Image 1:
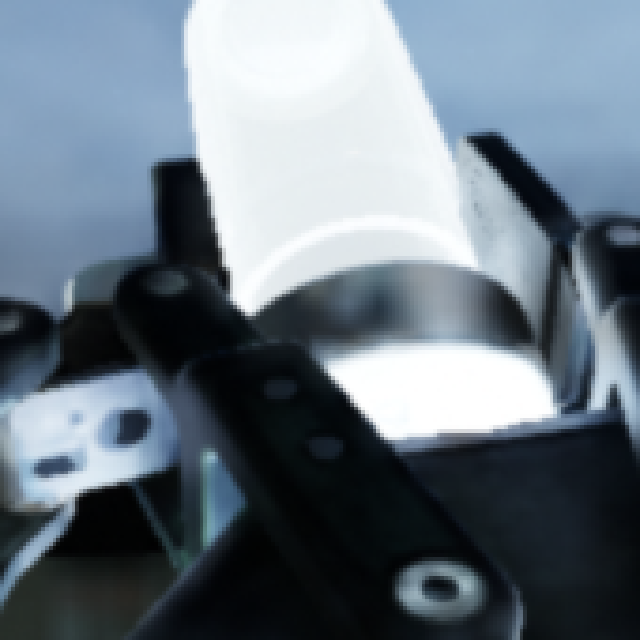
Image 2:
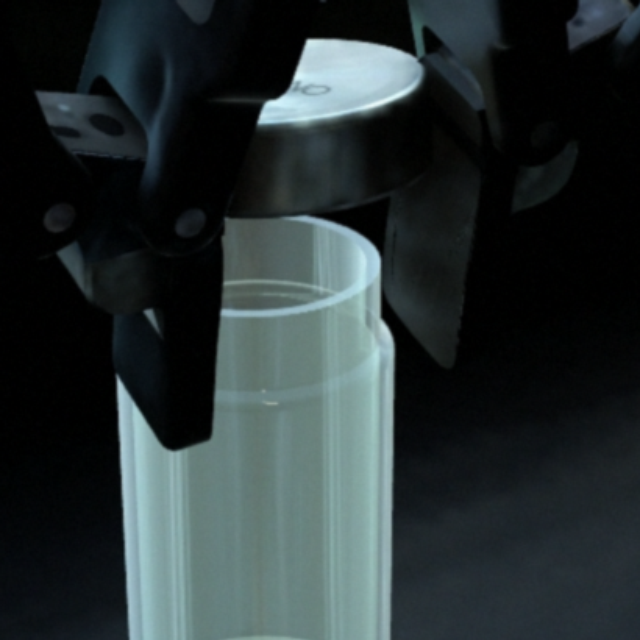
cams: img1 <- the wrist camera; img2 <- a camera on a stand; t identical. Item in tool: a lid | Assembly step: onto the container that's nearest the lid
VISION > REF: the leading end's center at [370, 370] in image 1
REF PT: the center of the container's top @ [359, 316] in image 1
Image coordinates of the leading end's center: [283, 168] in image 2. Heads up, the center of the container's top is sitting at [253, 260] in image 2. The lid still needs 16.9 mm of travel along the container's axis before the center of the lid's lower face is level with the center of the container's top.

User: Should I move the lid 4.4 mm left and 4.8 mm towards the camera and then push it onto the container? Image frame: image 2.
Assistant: Not yet. That move goes the wrong way. Swing the lid's tail end 4° right and 4° towards the camera, pivoting on its leading end. Shift the lid 4.4 mm left and 4.8 mm away from the camera. Then slide it straight on.
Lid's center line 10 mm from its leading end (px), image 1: [385, 431]
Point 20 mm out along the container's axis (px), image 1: [382, 417]
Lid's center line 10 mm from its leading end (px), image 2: [277, 102]
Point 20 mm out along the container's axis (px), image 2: [253, 136]
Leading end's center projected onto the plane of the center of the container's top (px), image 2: [283, 274]
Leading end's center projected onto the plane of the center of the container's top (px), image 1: [351, 285]
